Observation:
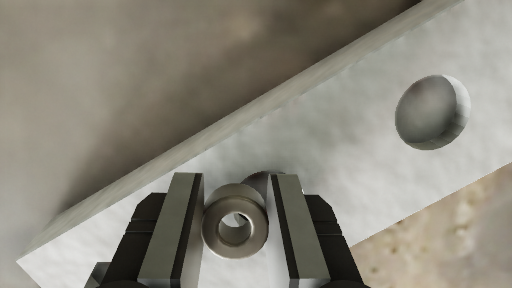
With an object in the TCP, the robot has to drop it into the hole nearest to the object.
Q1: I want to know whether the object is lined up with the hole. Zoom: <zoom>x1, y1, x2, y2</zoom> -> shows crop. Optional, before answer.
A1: <zoom>110, 68, 330, 288</zoom>
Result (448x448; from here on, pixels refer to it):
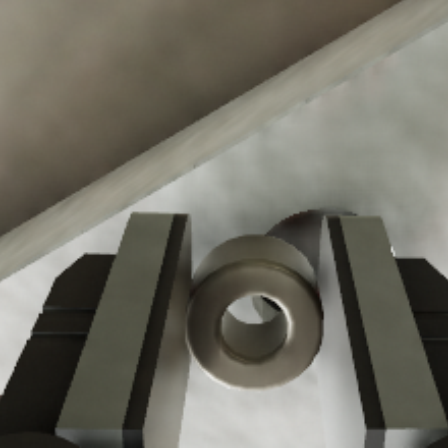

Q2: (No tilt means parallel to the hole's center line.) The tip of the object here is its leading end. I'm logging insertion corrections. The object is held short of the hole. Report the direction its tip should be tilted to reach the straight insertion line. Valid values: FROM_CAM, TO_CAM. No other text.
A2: TO_CAM

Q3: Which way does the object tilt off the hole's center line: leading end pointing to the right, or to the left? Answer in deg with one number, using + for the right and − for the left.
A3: 0

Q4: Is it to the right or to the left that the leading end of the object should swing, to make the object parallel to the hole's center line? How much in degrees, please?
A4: 0 degrees

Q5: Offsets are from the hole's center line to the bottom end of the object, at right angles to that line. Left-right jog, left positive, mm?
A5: -9.3 mm

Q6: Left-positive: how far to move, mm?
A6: -9.3 mm
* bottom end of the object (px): [254, 294]
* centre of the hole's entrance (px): [322, 278]
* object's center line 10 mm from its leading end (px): [254, 326]
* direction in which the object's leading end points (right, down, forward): [-0.05, -0.21, 0.98]
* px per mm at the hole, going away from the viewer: 6.6
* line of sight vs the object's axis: 22 degrees
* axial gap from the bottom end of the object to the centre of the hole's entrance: 2.1 mm
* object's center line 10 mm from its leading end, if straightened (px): [256, 334]
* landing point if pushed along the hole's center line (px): [254, 286]
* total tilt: 6 degrees
